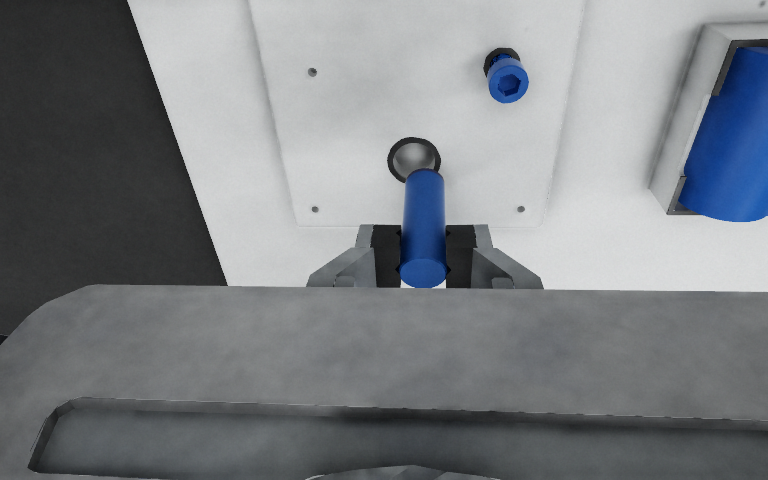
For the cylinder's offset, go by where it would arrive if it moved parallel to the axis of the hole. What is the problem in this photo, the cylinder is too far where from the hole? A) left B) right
B

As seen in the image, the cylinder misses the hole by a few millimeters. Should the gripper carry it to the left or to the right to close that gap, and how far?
To the left, 4.8 mm

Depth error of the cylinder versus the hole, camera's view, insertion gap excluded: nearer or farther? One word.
farther

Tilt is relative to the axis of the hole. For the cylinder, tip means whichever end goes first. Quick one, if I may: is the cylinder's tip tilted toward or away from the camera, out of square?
Toward

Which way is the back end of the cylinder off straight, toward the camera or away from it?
Away from the camera, by 5°.
